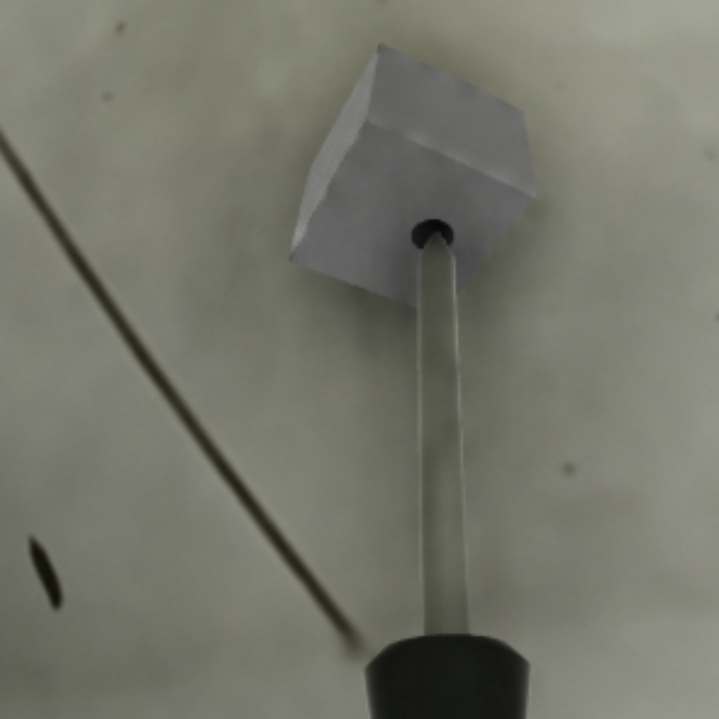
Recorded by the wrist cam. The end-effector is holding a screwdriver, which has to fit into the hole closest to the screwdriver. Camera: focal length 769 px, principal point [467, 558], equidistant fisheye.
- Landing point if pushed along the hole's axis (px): [435, 226]
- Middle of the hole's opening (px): [432, 236]
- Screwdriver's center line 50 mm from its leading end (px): [443, 552]
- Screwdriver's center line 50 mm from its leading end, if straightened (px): [431, 537]
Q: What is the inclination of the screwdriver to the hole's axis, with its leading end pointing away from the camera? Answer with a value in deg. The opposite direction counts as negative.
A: -4
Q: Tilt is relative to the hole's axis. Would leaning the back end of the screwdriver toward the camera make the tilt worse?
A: No
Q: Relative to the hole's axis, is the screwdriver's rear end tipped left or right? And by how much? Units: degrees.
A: Right, 1 degree
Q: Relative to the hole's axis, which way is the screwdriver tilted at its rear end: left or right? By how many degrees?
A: Right, 1 degree
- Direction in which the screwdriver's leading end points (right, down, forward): [-0.04, -0.91, 0.41]
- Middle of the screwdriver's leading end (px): [435, 233]
